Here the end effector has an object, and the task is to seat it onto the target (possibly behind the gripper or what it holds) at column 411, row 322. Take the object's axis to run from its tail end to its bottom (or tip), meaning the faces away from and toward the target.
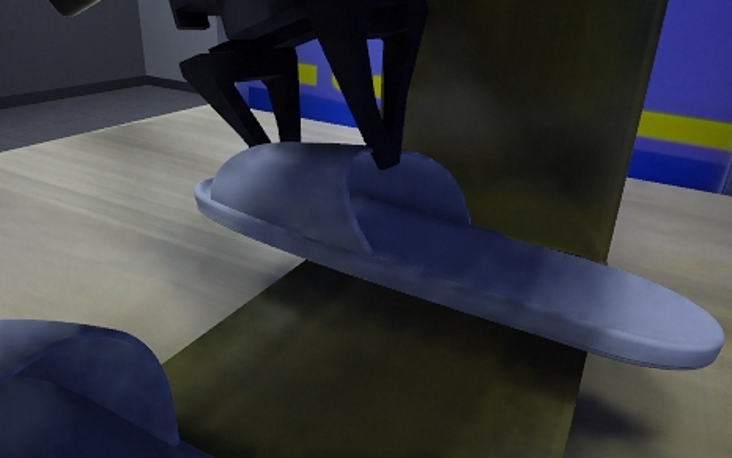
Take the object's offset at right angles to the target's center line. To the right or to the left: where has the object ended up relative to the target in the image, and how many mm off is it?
To the right, 1 mm
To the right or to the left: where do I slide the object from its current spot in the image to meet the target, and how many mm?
To the left, 1 mm
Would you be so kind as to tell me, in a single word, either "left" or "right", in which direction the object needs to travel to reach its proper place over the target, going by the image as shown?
left
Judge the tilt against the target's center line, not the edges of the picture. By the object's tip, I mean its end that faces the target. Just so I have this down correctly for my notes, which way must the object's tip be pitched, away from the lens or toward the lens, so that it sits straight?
Away
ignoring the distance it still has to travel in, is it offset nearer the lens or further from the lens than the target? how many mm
further from the lens, 29 mm
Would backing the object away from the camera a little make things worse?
Yes
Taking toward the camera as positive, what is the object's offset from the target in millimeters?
-29 mm
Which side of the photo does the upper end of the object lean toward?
The right.
